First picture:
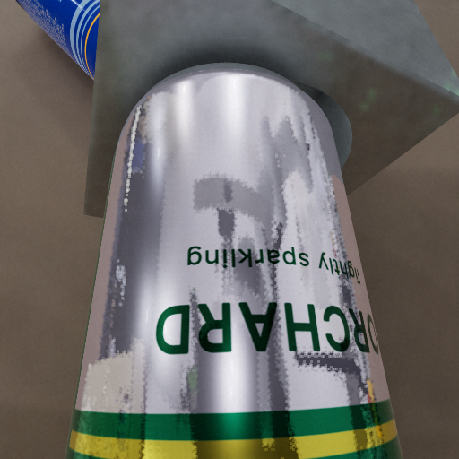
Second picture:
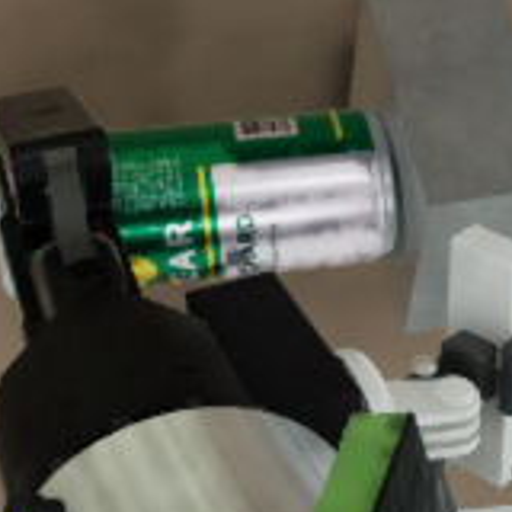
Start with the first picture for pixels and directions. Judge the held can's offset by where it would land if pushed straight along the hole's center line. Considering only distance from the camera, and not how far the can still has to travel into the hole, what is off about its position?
It is too close to the camera
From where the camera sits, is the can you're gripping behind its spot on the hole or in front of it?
In front
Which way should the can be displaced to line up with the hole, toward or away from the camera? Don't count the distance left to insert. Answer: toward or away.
away
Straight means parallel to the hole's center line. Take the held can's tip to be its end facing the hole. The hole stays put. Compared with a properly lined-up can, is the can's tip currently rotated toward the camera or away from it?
The tip is rotated 3° toward the camera.
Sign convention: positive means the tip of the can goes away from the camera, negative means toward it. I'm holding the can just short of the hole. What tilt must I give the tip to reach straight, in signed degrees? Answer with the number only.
3
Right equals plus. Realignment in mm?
7.9 mm
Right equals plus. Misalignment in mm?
-7.9 mm
